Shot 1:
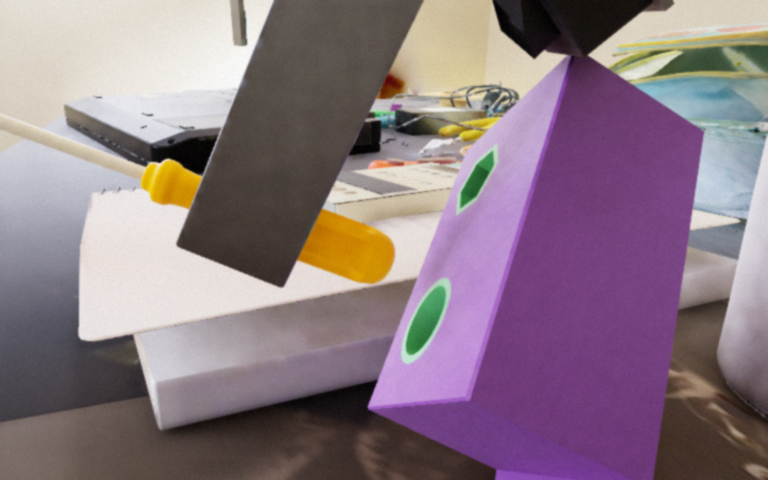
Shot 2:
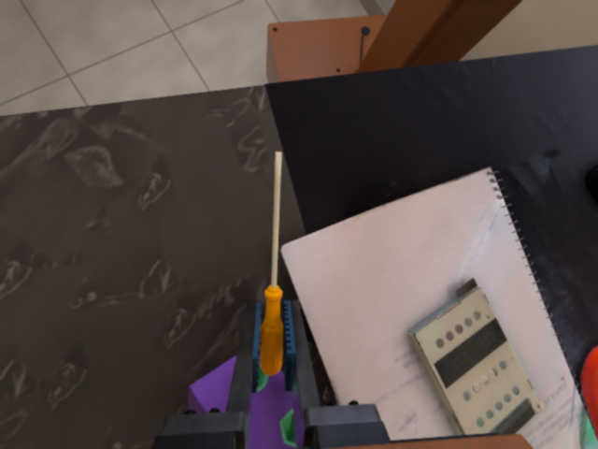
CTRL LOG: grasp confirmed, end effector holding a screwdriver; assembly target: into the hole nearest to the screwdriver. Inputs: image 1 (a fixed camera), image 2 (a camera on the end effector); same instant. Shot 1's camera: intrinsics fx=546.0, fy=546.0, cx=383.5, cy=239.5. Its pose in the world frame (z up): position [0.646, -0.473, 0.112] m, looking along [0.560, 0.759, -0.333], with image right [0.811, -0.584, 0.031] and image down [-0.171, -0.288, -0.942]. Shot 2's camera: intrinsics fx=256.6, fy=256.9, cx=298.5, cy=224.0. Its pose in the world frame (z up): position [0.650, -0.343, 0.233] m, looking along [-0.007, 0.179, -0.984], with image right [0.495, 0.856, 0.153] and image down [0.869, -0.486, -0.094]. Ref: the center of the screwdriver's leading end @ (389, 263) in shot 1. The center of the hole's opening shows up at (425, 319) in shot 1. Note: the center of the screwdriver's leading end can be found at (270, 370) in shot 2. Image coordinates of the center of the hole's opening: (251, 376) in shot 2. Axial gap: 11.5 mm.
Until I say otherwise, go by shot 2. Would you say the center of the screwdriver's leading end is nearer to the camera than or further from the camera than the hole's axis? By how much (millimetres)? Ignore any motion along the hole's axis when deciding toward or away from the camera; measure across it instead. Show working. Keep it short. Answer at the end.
Shot 2: leading end at (270, 370), hole at (251, 376)
Shot 1: leading end at (389, 263), hole at (425, 319)
Let g be the gap along the axis, d the offset away from shot 2's camera, and s the offset to the right in shot 2
s ≈ 11.7 mm
In shot 2 it looks 3.9 mm out along the axis: 0.6 g + 0.8 d - 0.04 s = 3.9
In shot 1 it looks 13.7 mm out along the axis: 0.95 g + 0.14 d + 0.27 s = 13.7
Solving: g = 11.6 mm, d = -3.2 mm
So: nearer, 3.2 mm

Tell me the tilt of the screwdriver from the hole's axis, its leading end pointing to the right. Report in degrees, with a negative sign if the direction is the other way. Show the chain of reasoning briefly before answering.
Leading end at (270, 370)
50 mm back along its center line: (273, 300)
If it were straight, that would be at (280, 307)
The difference has a component of 7.9 px to the left
At about 1.76 px/mm, that's 7.9 / 1.76 = 4.5 mm
Its rear end leans asin(4.5 / 50) = 5° that way, so its leading end points to the right
So: 5

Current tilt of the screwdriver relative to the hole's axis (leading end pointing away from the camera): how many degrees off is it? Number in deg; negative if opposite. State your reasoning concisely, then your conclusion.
If it were straight, the screwdriver would be seen about 38° from end-on
It's seen about 45° from end-on
Its rear end leans 45 - 38 = 7° further from the camera, so its leading end points nearer to the camera
So: -7

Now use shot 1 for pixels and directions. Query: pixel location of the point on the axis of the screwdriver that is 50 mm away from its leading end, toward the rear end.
(186, 189)

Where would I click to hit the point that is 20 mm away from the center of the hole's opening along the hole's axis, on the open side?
(348, 280)

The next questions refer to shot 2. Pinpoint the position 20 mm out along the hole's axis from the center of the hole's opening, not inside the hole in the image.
(254, 354)

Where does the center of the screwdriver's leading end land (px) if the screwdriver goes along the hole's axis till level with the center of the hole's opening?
(269, 383)

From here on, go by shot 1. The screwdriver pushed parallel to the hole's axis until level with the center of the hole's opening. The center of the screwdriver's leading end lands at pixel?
(430, 285)

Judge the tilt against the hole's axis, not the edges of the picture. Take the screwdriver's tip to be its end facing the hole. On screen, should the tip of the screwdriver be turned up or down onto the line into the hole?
down

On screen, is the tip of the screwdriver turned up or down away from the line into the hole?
up
